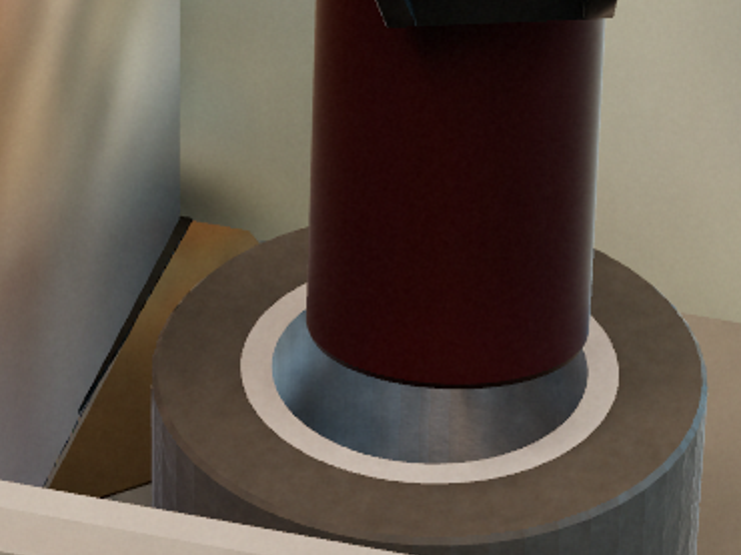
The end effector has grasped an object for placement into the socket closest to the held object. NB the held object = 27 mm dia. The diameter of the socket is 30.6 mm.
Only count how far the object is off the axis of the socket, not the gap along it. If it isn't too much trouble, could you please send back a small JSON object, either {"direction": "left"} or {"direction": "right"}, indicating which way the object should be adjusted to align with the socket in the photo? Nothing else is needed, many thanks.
{"direction": "left"}
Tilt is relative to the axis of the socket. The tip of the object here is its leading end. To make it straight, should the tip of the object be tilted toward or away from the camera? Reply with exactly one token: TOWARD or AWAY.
AWAY
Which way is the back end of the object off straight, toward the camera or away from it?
Away from the camera, by 11°.
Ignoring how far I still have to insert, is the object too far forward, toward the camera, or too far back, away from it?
It's too far forward.
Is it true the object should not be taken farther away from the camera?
No
